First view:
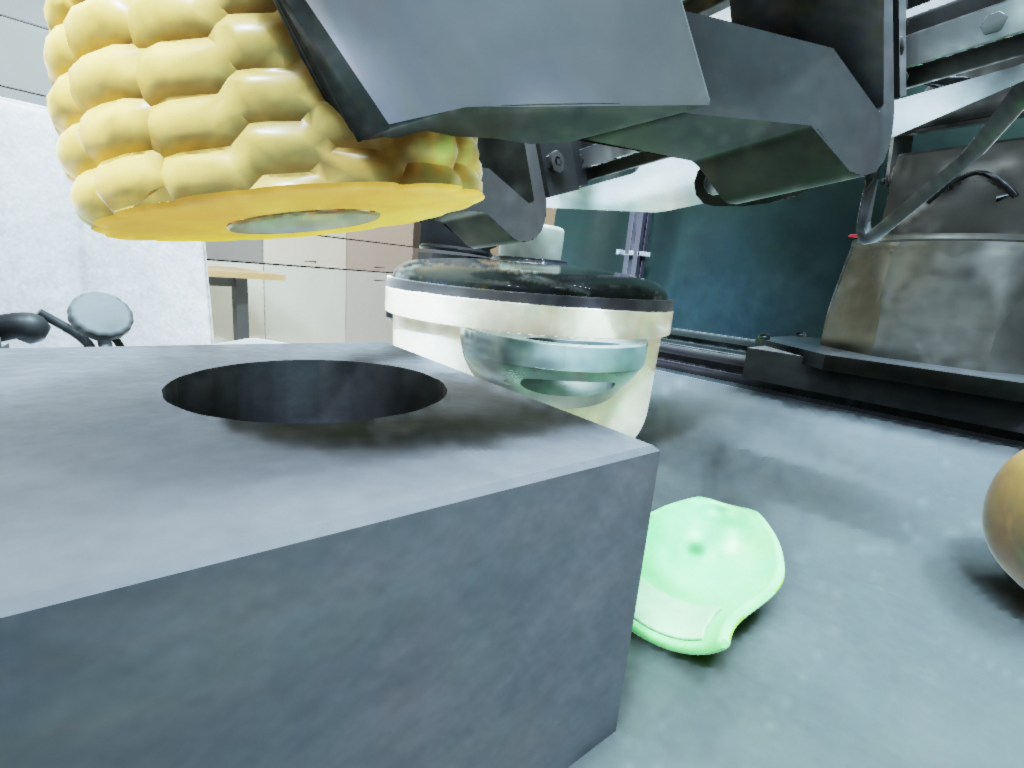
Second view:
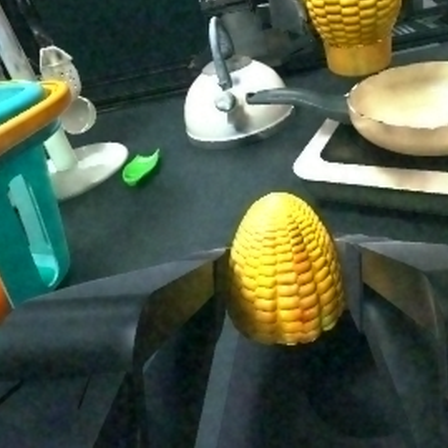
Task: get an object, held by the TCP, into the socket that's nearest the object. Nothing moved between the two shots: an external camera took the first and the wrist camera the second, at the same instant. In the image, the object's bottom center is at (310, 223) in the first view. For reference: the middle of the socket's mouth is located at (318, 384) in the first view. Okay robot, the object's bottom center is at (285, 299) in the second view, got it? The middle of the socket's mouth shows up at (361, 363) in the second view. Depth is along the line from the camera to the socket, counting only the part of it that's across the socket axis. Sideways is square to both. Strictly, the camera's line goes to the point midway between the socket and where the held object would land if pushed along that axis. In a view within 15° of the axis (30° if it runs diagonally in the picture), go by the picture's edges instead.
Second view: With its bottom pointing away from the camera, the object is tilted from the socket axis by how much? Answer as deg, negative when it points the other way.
-9
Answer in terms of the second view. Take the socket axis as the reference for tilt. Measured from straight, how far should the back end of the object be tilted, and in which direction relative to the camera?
9°, toward the camera
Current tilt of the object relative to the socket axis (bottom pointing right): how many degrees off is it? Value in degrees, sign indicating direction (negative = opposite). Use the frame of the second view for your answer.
-8
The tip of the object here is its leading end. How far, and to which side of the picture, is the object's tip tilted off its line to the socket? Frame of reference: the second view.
8° to the left
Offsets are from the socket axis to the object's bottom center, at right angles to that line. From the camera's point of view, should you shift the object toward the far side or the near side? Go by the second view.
The near side
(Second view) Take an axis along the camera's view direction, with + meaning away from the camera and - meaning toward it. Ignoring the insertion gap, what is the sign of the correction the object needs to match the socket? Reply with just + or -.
-
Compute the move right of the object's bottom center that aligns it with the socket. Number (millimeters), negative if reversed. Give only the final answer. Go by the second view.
20.1
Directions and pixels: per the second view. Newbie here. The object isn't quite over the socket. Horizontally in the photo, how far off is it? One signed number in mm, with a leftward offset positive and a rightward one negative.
+20.1 mm
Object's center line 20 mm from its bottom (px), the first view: (267, 17)
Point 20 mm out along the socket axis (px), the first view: (318, 259)
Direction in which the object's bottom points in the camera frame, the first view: [0.12, 0.96, 0.24]
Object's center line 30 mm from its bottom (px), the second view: (279, 219)
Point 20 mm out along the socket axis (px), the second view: (354, 323)
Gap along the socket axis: 23.9 mm
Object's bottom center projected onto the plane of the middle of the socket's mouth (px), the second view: (298, 345)
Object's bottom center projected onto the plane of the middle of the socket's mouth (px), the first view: (312, 428)
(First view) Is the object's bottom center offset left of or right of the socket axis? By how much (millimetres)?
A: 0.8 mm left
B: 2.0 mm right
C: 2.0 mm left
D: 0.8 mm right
A
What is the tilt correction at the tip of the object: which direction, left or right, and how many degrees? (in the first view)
Left, 11°
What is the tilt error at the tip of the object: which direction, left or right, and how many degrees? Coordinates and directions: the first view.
Right, 11°
